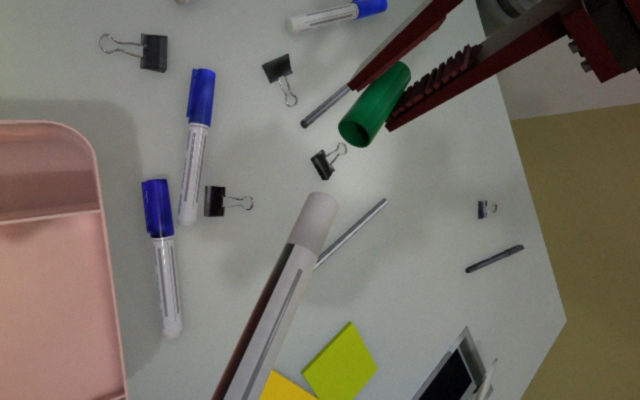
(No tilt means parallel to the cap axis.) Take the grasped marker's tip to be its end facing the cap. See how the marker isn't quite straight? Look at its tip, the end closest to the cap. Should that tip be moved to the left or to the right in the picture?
Right
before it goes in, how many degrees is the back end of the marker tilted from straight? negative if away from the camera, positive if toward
+3°
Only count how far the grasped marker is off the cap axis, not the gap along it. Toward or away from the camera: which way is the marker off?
Away from the camera
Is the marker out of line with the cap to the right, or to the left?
right
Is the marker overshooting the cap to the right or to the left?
right
